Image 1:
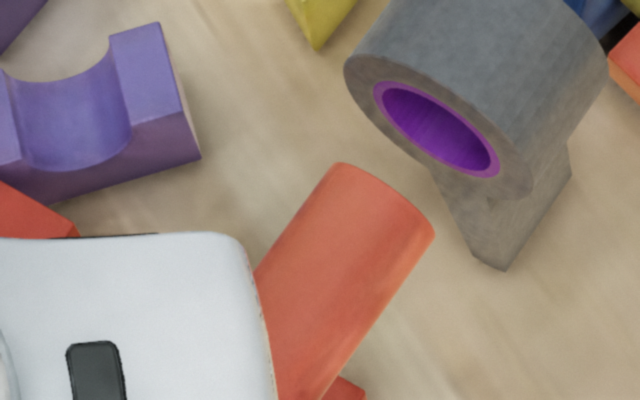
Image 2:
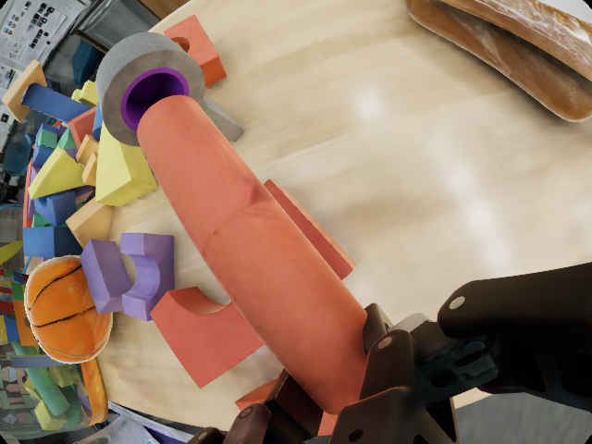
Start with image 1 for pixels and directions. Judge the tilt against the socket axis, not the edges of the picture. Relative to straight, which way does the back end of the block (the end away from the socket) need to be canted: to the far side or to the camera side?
Camera side
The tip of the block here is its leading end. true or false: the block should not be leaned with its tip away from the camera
false
